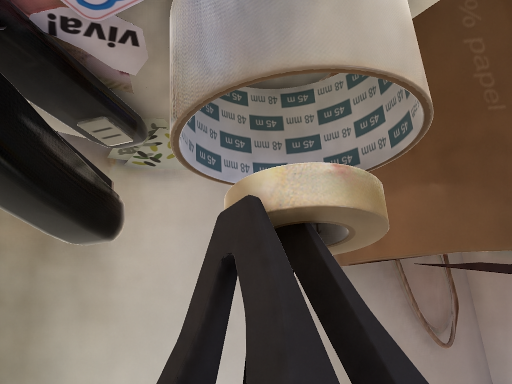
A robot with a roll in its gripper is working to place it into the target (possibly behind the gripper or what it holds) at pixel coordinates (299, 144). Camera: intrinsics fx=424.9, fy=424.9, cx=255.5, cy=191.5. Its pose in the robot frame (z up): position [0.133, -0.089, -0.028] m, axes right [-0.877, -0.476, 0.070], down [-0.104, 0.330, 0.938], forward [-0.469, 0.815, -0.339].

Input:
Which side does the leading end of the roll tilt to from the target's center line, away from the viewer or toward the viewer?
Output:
away
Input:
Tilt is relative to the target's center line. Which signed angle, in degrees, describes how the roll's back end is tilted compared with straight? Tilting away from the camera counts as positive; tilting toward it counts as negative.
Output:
-4.4°
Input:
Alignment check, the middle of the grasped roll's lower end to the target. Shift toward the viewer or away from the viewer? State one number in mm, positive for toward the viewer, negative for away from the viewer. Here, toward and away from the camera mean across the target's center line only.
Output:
-1.6
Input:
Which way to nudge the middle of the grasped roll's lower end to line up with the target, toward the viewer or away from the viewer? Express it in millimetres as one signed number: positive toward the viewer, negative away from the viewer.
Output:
-1.6
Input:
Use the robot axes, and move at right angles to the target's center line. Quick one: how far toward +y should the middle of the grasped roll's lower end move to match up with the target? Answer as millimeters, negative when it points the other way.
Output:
0.7
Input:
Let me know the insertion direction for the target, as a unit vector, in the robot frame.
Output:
[0.00, 0.00, -1.00]
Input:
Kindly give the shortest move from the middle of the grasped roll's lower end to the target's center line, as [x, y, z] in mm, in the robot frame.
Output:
[-1.6, 0.7, 0.0]
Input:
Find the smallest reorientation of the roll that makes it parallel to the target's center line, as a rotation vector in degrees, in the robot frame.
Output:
[-3, -4, 0]
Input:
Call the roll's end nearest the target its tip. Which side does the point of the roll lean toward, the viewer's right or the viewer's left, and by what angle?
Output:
The viewer's right, 1.6°
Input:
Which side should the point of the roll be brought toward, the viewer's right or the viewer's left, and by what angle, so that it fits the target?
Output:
The viewer's left, 1.6°
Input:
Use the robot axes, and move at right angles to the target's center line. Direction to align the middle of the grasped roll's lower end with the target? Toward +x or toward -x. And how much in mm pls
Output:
-x, 1.6 mm
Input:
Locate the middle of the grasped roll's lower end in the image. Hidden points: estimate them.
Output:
x=302, y=198
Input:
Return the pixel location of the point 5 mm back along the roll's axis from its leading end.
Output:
x=303, y=213
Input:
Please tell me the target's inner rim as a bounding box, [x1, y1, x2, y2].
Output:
[181, 74, 422, 186]
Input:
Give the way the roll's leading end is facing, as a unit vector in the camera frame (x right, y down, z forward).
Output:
[-0.03, -0.91, 0.41]
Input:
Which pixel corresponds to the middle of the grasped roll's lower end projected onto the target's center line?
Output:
x=305, y=199
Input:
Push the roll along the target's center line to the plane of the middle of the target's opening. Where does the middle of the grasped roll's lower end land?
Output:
x=296, y=143
